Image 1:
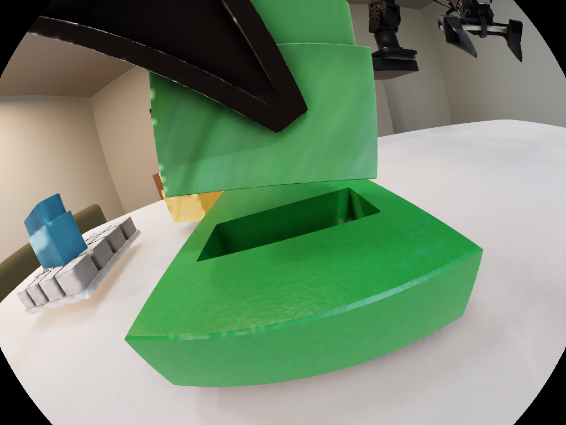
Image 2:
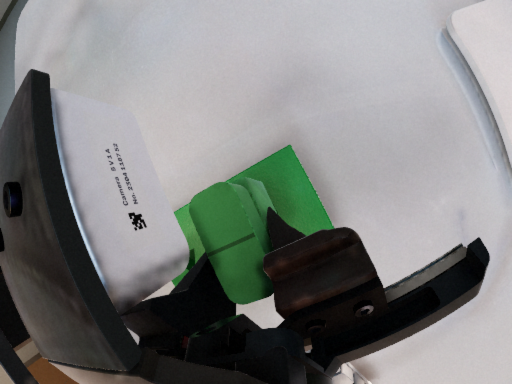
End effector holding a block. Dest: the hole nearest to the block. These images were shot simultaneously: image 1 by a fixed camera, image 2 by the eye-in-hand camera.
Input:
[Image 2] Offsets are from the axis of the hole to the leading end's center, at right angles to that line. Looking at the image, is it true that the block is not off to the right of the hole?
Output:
No
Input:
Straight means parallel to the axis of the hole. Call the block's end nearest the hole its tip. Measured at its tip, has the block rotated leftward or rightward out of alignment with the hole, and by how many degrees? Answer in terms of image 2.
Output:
Rightward, 5°
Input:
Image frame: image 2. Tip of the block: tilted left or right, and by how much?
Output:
Right by 5°
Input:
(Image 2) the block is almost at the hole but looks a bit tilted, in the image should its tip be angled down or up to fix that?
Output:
its tip should be angled up.
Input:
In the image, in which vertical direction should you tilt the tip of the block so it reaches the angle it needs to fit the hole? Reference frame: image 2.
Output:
Up
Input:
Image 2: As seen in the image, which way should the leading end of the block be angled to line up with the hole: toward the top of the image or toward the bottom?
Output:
top
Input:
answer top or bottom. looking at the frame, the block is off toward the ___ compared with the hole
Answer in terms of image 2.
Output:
top
